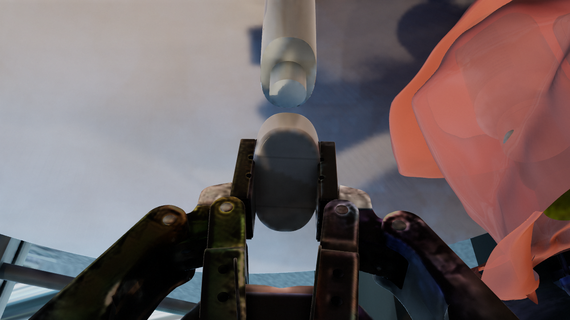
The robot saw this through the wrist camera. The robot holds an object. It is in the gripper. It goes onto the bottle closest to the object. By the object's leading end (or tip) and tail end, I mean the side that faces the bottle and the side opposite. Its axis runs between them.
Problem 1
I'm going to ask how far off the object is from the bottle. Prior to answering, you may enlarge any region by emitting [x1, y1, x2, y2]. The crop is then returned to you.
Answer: [180, 0, 390, 210]
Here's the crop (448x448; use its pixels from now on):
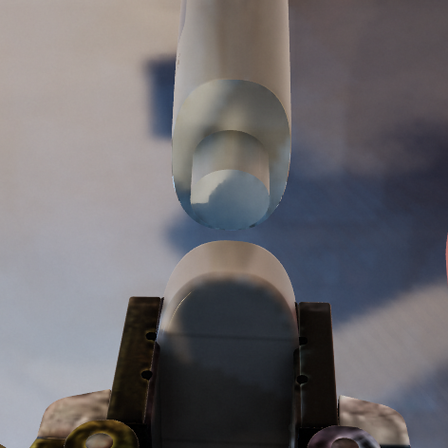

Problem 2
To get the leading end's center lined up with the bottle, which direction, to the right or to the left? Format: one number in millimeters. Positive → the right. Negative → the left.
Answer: -0.4

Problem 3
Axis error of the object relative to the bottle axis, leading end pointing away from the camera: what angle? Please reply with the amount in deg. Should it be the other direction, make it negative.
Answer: +27

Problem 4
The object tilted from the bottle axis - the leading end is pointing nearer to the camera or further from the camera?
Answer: further

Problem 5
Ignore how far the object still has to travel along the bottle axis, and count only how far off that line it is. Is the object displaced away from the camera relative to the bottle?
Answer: Yes

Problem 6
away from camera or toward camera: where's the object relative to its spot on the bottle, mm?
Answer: away from camera, 3.5 mm
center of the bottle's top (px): (229, 200)
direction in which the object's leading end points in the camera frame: [0.02, -0.38, 0.93]
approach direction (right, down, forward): [0.03, -0.76, 0.65]
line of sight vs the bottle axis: 41°
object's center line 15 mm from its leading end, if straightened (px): (225, 407)
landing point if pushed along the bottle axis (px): (231, 212)
